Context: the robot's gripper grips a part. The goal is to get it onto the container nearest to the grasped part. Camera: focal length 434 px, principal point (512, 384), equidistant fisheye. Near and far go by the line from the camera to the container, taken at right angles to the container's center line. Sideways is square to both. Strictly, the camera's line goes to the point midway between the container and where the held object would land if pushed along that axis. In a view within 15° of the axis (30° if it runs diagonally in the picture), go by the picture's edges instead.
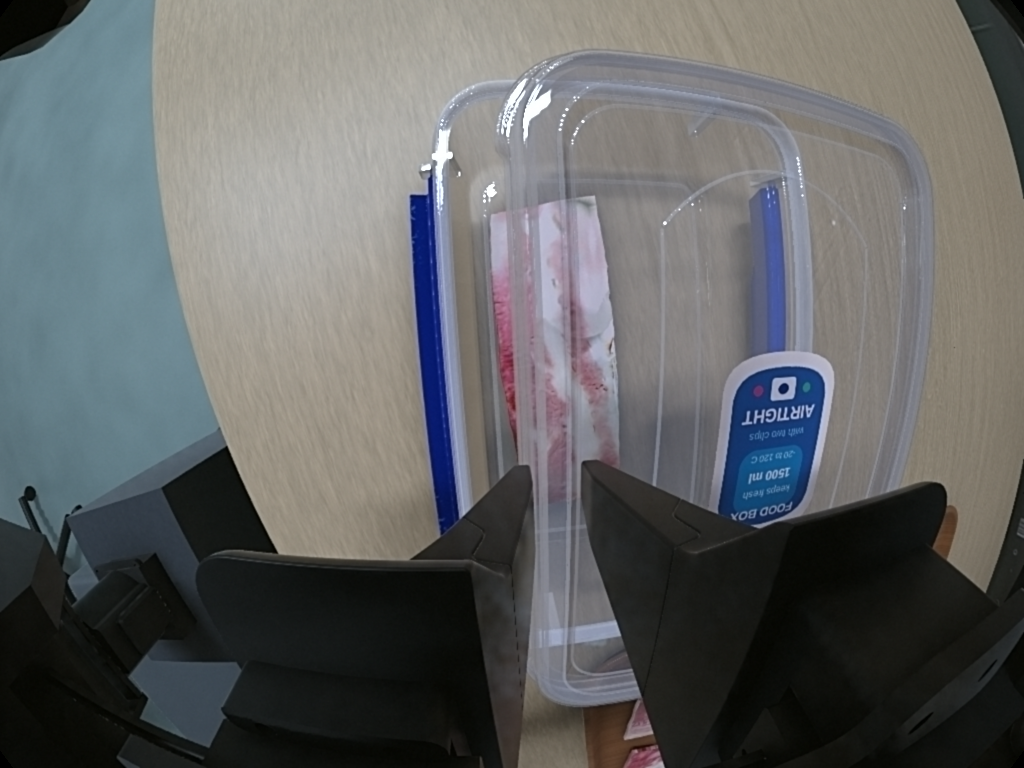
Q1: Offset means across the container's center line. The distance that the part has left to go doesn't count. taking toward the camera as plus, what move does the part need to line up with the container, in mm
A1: +25.0 mm

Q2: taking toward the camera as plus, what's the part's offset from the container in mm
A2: -25.0 mm

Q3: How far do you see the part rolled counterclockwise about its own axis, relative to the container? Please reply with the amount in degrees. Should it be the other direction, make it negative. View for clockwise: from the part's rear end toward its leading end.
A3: 0

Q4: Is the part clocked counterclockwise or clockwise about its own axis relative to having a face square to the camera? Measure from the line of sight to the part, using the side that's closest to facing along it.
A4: counterclockwise
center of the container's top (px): (661, 390)
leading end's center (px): (747, 435)
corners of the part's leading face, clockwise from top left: (490, 60), (899, 132), (824, 620), (523, 686)
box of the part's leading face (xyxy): [490, 60, 899, 686]
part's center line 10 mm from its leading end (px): (764, 447)
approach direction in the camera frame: [-0.07, -0.18, 0.98]
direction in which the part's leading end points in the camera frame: [-0.03, -0.26, 0.96]
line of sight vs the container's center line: 26°
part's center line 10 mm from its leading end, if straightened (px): (766, 444)
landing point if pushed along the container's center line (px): (718, 419)
